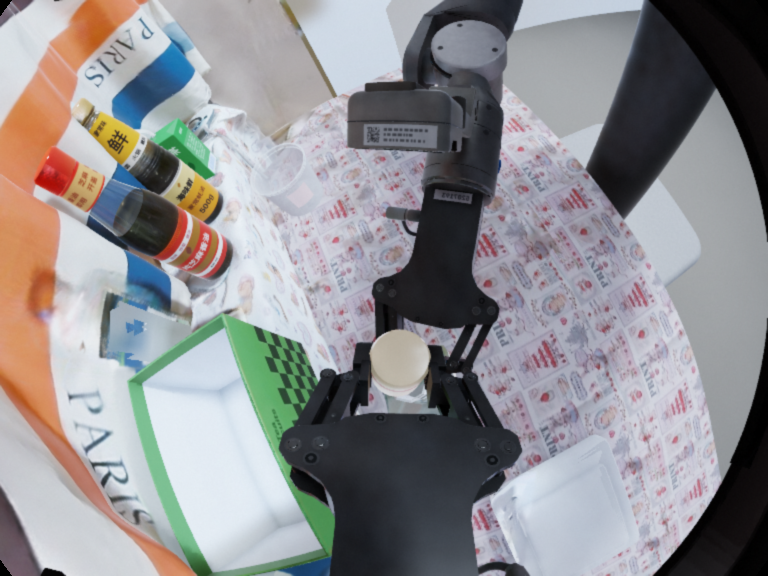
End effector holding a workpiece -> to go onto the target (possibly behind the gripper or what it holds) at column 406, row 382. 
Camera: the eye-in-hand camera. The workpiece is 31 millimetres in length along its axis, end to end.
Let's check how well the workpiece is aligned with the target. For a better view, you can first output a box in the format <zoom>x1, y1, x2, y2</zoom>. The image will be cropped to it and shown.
<zoom>350, 320, 470, 440</zoom>
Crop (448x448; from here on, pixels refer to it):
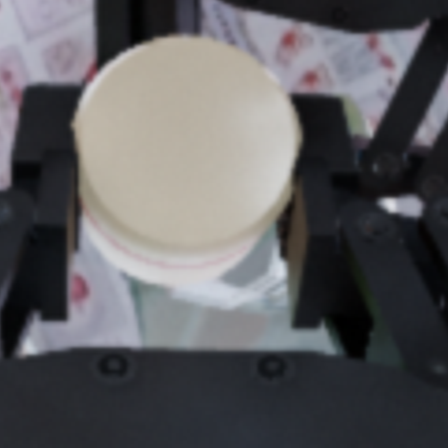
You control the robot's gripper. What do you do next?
Tilt the workpiece's tail end 15° left and 11° down in the image, pivoting on its leading end. Shift the workpiece 5 mm right and 7 mm down in the image. Then push it straight on.
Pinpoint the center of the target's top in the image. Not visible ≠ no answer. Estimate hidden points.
(212, 233)
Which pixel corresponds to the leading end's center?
(174, 190)
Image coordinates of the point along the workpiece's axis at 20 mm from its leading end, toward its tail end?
(182, 160)
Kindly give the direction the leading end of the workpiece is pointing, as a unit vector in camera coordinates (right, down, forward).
[-0.02, 0.45, 0.89]
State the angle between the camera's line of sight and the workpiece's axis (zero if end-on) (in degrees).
13
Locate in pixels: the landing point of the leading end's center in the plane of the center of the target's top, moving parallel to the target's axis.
(182, 191)
